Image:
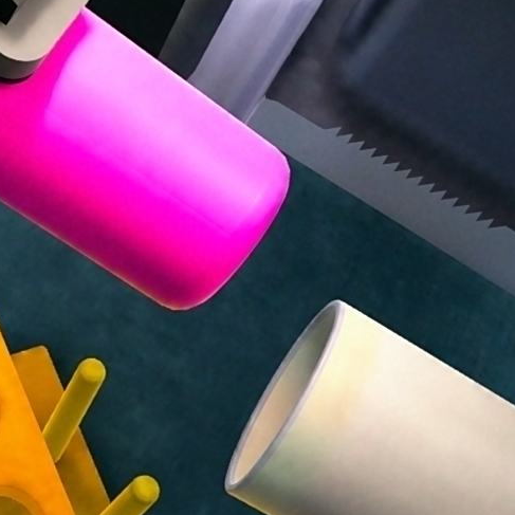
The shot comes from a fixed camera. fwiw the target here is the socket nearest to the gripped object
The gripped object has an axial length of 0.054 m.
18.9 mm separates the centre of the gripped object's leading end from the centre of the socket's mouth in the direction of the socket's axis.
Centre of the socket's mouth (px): (281, 393)
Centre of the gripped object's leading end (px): (241, 242)
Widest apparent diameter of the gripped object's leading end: 177 px
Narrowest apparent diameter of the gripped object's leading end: 33 px
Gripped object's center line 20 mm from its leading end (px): (137, 165)
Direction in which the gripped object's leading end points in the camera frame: [0.80, 0.59, 0.08]
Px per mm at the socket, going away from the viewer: 1.0
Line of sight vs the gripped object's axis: 79°
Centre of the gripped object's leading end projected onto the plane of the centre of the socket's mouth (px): (347, 306)

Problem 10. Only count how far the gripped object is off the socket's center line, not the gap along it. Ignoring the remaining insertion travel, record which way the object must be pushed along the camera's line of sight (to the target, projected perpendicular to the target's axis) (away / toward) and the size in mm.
Away, 11.8 mm

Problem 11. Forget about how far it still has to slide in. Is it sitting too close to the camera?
Yes

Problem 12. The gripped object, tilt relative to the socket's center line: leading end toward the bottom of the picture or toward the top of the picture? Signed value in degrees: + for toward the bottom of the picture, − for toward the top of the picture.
5

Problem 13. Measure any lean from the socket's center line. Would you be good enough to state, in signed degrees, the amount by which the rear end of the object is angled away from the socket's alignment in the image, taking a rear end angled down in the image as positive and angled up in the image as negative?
-5°

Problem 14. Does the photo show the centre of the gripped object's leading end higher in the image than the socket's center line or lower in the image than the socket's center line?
Higher

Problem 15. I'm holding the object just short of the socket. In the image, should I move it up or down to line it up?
down

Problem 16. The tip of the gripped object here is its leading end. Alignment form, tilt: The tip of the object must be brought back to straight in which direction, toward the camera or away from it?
The tip must be brought back 7° toward the camera.

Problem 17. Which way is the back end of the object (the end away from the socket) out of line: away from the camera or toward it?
Toward it
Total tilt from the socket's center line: 9°
